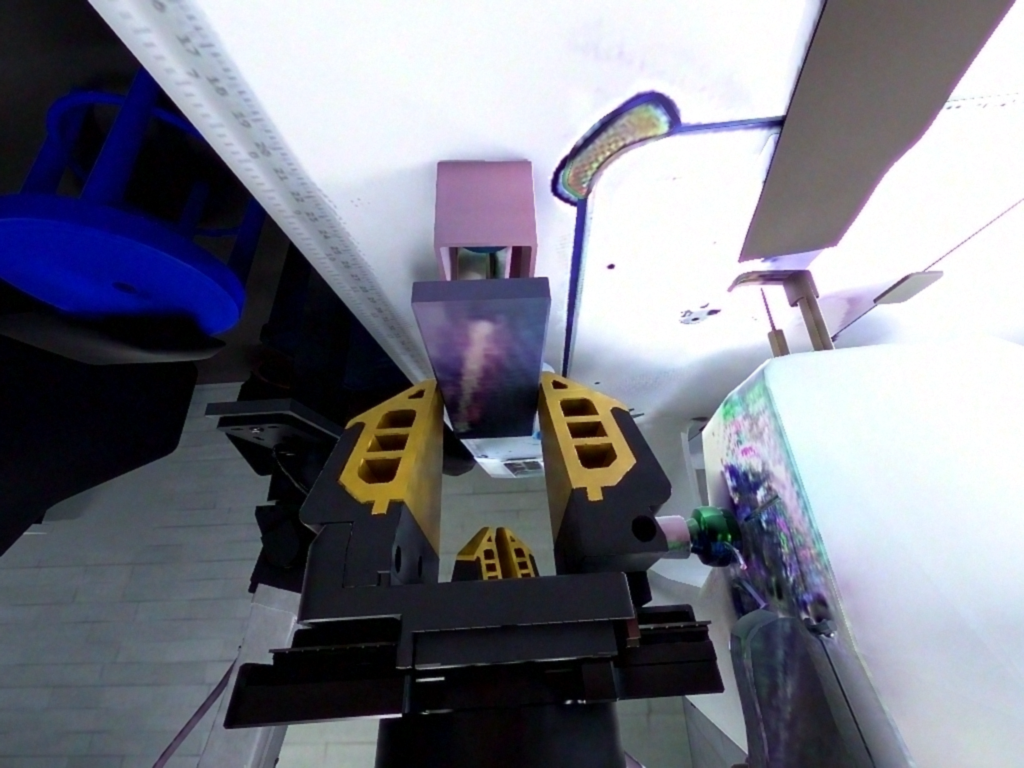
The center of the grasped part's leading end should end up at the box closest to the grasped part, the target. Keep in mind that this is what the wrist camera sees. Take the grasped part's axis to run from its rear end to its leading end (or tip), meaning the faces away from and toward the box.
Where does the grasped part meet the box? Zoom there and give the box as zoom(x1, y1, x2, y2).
zoom(240, 100, 700, 560)
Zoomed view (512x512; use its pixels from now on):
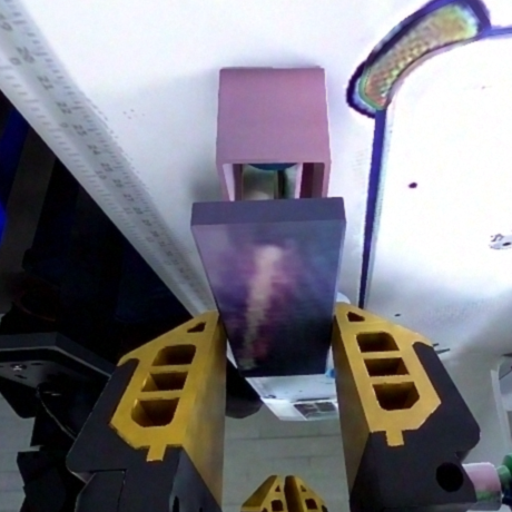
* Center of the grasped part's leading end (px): (277, 302)
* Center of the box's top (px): (277, 244)
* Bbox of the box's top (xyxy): [215, 158, 330, 295]
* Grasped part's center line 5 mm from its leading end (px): (278, 315)
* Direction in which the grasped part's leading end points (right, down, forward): [-0.05, -0.88, 0.48]
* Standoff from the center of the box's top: 28 mm
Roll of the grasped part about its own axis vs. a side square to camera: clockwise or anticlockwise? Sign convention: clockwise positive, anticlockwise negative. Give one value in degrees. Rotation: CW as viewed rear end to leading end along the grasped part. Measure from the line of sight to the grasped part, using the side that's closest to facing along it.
-2
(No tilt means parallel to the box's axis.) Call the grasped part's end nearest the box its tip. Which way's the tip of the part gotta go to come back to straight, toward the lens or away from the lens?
Toward
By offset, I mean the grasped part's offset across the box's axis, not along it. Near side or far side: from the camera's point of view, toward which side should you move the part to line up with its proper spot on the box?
Far side
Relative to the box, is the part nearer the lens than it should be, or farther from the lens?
Nearer
